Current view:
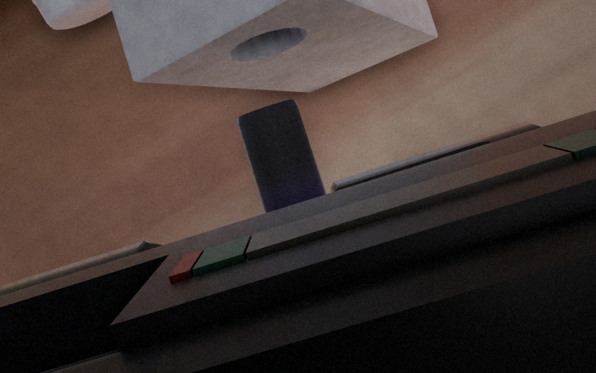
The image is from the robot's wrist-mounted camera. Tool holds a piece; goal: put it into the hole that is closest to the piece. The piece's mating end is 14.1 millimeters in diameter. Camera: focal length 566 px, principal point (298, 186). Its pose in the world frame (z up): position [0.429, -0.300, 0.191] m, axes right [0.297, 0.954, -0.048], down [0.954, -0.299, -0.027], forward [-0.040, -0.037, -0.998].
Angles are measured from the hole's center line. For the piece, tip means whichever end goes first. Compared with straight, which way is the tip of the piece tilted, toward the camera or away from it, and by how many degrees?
Toward the camera, 7.0°
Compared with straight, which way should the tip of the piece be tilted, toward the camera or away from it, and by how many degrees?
Away from the camera, 7.0°
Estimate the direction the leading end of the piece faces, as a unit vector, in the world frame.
[-0.99, -0.02, 0.12]
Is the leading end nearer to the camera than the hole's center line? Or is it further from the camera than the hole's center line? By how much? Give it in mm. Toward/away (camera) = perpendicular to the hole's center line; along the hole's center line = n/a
Nearer, 0.1 mm
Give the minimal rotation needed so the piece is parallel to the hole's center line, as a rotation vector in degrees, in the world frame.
[0, -7, -1]
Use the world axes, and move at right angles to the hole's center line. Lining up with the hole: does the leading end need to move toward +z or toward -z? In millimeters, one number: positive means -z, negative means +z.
0.3
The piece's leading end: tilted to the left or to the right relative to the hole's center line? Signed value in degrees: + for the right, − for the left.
-1.1
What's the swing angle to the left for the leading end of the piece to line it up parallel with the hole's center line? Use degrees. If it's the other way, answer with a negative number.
-1.1
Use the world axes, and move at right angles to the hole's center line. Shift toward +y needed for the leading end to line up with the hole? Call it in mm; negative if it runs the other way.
4.7
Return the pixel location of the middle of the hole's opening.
(268, 45)
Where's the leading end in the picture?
(265, 108)
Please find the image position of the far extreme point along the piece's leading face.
(266, 110)
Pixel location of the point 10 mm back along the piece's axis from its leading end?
(280, 151)
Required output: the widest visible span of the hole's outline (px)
82 px
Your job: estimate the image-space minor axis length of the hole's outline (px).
24 px
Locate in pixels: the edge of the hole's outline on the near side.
(265, 32)
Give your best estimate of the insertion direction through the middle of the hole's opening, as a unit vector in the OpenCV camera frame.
[-0.30, -0.95, 0.04]
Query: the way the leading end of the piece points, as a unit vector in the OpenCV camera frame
[-0.32, -0.95, -0.08]
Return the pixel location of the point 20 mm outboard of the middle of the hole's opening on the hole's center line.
(295, 131)
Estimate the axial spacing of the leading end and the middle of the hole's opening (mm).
13.3 mm
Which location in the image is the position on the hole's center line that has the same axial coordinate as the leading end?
(286, 102)
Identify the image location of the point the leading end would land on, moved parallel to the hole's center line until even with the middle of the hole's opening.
(247, 51)
